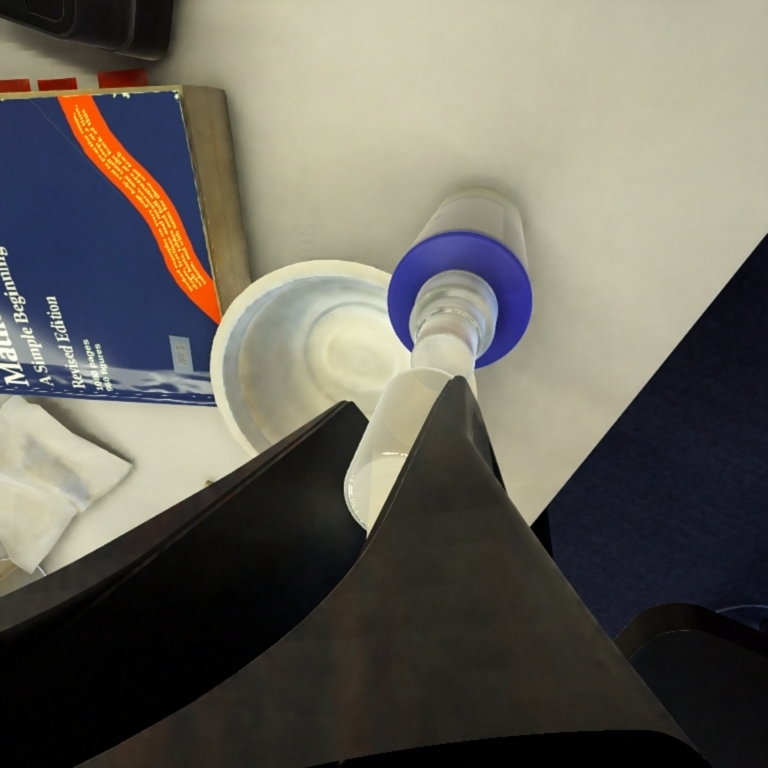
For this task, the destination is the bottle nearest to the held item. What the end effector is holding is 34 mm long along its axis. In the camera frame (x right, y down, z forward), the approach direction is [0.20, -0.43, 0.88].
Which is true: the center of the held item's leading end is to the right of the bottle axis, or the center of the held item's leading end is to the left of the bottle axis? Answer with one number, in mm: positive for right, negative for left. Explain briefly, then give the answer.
Leading end at (426,410), bottle at (441,363)
Gap along the axis ≈ 23.2 mm
Pushed straight on, it lands at (437,369)
Its miss has a component of 2.7 px left
Scale that way ≈ 3.72 px/mm
Offset = 2.7 / 3.72 = 0.7 mm
=> -0.7
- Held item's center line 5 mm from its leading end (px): (423,421)
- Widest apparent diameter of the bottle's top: 65 px
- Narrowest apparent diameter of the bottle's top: 59 px
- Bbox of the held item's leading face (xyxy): [379, 366, 474, 450]
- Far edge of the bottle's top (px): (434,391)
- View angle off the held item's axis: 30°
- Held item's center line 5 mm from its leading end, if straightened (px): (423,421)
